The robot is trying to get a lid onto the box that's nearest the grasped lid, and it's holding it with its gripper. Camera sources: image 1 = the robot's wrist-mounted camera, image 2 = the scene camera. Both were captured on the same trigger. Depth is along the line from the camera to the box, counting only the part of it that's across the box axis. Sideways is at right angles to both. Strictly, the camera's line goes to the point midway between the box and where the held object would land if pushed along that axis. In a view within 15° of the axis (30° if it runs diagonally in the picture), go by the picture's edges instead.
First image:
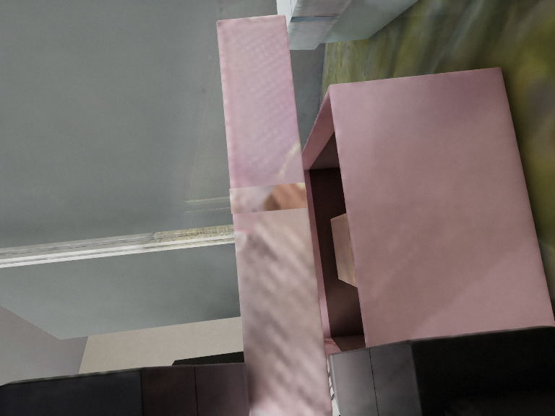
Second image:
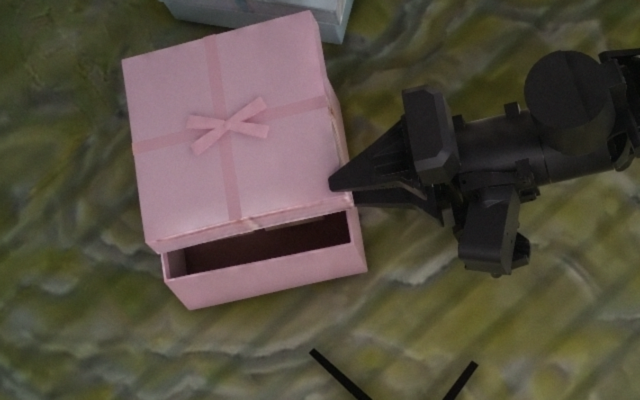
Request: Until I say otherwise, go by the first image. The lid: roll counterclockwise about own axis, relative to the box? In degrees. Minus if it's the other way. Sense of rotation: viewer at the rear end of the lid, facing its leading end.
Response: 1

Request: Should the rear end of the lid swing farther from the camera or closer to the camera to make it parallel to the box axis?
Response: closer

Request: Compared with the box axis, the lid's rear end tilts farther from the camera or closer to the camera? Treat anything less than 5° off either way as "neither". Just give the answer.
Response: neither

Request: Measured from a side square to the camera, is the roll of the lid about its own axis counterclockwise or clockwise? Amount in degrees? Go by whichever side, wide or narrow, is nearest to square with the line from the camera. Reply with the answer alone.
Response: counterclockwise, 6°

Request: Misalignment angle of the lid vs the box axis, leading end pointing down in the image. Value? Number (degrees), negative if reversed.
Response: 1

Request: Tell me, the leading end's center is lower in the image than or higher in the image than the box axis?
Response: higher

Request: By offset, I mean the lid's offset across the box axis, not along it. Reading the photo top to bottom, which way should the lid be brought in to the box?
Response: Toward the bottom

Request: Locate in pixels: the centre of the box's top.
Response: (319, 254)

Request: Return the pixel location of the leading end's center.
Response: (298, 216)

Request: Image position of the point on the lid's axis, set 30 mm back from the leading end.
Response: (250, 221)

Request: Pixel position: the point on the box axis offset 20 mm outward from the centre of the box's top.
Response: (287, 257)

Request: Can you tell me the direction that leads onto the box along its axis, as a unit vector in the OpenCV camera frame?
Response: [0.99, -0.11, 0.06]

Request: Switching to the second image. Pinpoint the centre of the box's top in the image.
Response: (244, 173)

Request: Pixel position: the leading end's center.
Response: (240, 138)

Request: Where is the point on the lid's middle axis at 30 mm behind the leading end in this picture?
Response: (229, 124)

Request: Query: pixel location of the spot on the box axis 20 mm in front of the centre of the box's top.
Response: (239, 164)

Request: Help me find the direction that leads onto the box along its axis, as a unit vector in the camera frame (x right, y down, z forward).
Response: [0.16, 0.31, 0.94]

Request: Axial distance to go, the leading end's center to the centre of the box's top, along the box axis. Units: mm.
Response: 10.6 mm

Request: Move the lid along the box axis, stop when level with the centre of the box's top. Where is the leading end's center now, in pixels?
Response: (243, 143)

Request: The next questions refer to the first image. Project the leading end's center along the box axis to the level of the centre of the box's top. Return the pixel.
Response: (315, 214)

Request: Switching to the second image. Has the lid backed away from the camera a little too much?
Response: Yes

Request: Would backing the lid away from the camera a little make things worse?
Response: Yes
